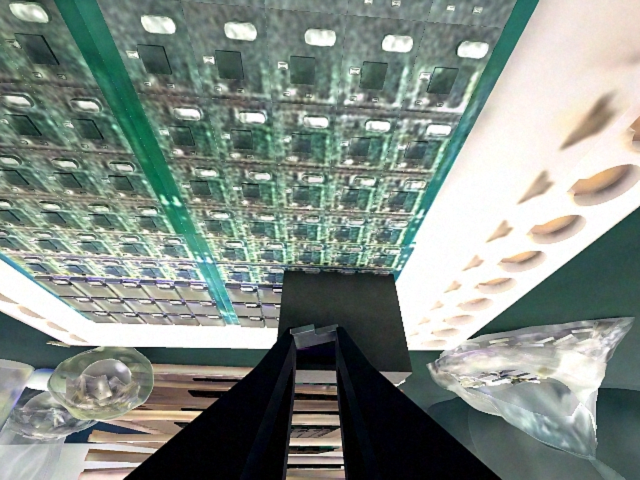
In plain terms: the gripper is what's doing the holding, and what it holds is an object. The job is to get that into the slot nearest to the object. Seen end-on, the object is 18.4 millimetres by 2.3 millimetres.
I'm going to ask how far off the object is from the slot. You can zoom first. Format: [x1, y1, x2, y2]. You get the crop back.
[240, 300, 360, 420]
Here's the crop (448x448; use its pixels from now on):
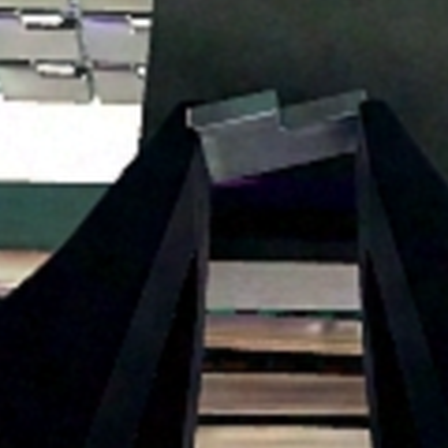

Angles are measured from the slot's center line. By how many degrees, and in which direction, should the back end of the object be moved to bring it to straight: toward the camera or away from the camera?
4.0°, away from the camera

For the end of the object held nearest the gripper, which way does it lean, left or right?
left

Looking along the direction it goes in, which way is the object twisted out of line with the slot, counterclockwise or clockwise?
It's twisted 12.9° counterclockwise out of line.

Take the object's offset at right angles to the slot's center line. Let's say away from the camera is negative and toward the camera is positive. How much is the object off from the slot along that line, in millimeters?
-2 mm

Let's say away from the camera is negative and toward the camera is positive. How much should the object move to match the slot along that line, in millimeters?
+2 mm

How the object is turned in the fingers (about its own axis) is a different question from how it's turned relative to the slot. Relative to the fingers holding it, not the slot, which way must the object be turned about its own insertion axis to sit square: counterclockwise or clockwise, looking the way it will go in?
Clockwise

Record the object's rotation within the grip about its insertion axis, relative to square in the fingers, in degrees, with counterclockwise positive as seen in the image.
+12.2°

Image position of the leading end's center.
(283, 157)

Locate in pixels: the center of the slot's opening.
(297, 208)

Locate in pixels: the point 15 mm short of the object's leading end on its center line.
(281, 116)

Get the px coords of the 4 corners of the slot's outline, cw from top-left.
(206, 178), (388, 182), (391, 238), (203, 234)

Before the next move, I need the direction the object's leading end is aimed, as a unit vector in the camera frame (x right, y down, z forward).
[0.00, 0.58, 0.81]

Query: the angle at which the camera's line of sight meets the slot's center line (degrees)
16.4

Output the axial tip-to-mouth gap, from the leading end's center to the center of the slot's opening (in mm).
11

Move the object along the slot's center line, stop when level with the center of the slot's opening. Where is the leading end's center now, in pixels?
(279, 188)
